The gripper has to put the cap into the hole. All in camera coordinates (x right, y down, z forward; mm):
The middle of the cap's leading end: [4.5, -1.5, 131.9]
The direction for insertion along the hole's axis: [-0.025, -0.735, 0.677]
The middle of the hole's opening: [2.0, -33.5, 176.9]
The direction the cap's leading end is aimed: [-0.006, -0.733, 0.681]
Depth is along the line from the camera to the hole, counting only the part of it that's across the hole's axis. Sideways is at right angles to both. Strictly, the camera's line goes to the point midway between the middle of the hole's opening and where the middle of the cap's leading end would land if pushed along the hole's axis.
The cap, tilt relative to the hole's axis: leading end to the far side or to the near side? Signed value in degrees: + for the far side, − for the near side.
0

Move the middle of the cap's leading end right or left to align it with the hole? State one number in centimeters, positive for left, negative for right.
0.19

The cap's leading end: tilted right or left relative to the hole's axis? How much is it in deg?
right, 1°

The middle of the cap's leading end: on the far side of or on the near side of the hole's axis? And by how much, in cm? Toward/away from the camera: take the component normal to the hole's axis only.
near side, 1.13 cm
